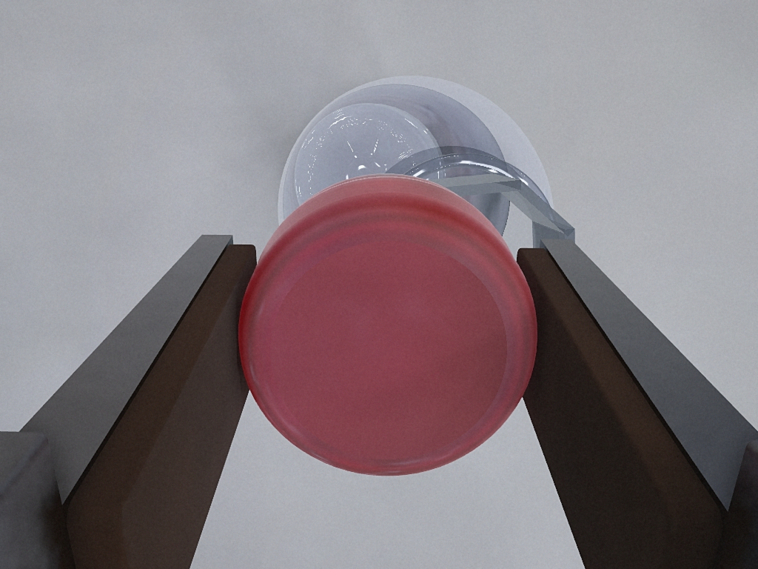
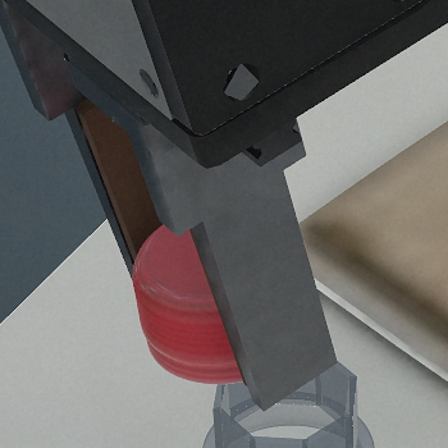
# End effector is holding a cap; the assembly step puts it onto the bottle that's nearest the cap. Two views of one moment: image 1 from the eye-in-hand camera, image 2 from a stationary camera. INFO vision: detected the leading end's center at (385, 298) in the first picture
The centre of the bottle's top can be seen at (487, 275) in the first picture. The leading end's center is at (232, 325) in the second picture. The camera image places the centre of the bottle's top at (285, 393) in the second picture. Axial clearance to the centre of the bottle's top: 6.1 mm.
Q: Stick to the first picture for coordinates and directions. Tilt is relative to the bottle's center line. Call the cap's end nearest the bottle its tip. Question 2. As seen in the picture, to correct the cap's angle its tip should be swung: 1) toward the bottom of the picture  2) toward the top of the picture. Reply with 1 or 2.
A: 1
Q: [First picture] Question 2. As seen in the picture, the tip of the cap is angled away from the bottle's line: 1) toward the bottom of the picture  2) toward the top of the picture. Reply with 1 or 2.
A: 2
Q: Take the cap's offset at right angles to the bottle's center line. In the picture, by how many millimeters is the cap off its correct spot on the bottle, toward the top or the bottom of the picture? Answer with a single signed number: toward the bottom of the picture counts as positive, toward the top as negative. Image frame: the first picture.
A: +1 mm
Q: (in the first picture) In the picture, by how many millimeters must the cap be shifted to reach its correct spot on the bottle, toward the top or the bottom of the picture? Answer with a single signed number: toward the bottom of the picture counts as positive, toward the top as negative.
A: -1 mm
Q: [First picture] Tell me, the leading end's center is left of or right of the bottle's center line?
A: left
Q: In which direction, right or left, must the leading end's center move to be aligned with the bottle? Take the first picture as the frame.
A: right
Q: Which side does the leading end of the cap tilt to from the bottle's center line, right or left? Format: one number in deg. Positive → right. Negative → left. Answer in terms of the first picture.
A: 5
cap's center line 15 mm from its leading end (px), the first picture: (387, 344)
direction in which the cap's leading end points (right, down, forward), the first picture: [0.00, -0.30, 0.95]
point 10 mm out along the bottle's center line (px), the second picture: (283, 353)
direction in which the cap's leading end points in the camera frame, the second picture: [0.18, 0.79, 0.58]
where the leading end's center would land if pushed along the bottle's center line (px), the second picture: (233, 350)
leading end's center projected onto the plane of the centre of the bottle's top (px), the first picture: (380, 287)
